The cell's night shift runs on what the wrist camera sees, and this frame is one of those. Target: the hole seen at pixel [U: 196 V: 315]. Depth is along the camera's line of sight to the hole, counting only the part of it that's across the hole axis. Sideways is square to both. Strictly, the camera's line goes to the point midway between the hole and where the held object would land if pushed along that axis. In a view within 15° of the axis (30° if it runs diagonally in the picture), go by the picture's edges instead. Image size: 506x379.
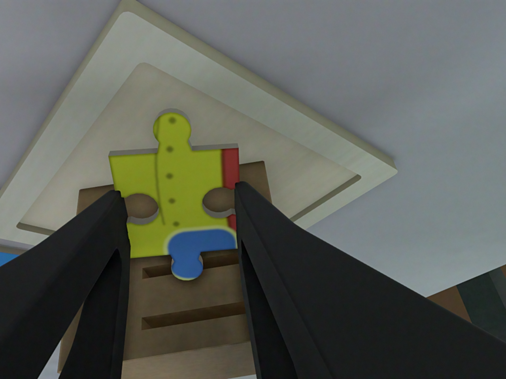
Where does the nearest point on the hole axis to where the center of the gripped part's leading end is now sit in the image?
(194, 311)
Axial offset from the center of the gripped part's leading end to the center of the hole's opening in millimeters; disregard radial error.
3.0 mm
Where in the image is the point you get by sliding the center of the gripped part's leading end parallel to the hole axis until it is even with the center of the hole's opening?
(190, 281)
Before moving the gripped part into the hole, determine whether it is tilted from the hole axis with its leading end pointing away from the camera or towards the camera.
towards
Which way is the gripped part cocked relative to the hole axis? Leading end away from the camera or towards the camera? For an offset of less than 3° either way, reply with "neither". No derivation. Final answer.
towards
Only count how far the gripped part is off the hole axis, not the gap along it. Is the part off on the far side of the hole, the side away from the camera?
Yes
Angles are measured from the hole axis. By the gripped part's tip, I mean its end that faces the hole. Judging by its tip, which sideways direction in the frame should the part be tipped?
Right
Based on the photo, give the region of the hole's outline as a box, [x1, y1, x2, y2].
[141, 300, 253, 330]
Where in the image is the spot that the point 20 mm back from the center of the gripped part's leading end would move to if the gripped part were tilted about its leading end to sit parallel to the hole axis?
(170, 243)
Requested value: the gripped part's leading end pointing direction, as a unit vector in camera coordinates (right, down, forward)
[0.01, 0.86, 0.51]
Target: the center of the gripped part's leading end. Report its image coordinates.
(188, 277)
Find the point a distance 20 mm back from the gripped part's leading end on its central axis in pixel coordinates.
(181, 216)
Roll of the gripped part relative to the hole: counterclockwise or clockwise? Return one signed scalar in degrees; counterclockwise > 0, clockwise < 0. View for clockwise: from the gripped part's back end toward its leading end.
+1
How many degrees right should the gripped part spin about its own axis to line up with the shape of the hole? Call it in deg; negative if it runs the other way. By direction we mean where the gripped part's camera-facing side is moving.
-1
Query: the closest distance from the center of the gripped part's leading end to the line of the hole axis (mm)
9.8
